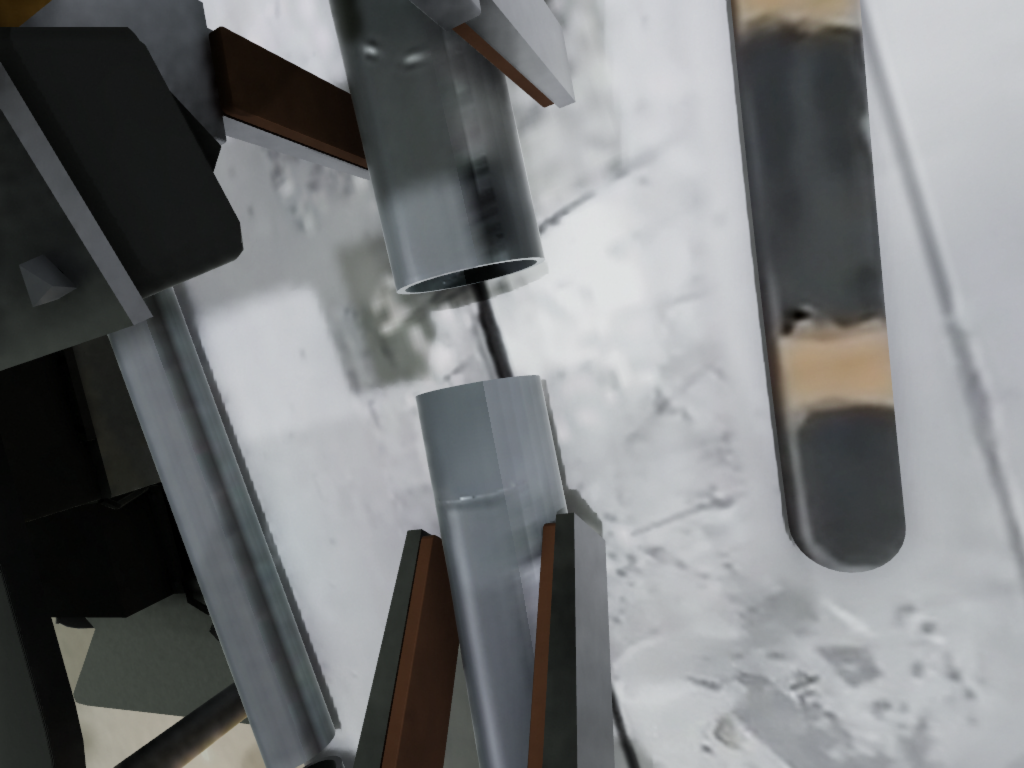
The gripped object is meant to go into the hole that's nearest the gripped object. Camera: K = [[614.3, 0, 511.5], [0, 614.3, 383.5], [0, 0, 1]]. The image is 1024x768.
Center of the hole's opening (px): (470, 274)
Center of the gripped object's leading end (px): (478, 386)
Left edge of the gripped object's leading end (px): (415, 397)
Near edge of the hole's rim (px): (470, 266)
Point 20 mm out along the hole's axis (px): (491, 364)
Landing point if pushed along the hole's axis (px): (452, 277)
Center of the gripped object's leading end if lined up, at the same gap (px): (495, 381)
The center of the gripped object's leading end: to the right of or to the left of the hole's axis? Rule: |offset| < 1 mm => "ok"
Left
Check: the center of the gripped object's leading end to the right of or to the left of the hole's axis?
Left
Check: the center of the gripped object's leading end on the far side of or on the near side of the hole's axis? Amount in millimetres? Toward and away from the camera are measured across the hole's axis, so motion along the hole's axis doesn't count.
3.6 mm to the near side
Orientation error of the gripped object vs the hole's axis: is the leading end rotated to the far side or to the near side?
Far side
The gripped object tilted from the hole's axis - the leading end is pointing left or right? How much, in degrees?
4° right
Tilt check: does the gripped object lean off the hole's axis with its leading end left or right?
Right
